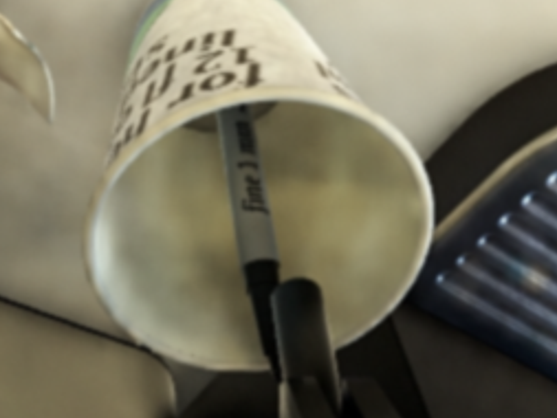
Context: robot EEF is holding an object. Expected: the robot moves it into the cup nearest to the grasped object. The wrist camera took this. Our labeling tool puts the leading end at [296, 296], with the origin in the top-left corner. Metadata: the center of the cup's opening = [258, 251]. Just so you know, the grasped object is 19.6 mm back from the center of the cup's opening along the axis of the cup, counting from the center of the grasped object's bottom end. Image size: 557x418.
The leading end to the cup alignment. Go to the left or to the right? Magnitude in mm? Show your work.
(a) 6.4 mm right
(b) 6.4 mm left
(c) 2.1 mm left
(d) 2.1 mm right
Leading end at [296, 296], cup at [258, 251]
Gap along the axis ≈ 19.6 mm
Pushed straight in, it lands at [283, 246]
Its miss has a component of 25.4 px to the right
Scale that way ≈ 3.97 px/mm
Offset = 25.4 / 3.97 = 6.4 mm
=> b
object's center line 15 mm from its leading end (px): [304, 341]
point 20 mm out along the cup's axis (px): [270, 302]
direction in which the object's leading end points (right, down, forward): [-0.01, -0.67, 0.74]
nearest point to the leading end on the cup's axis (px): [269, 301]
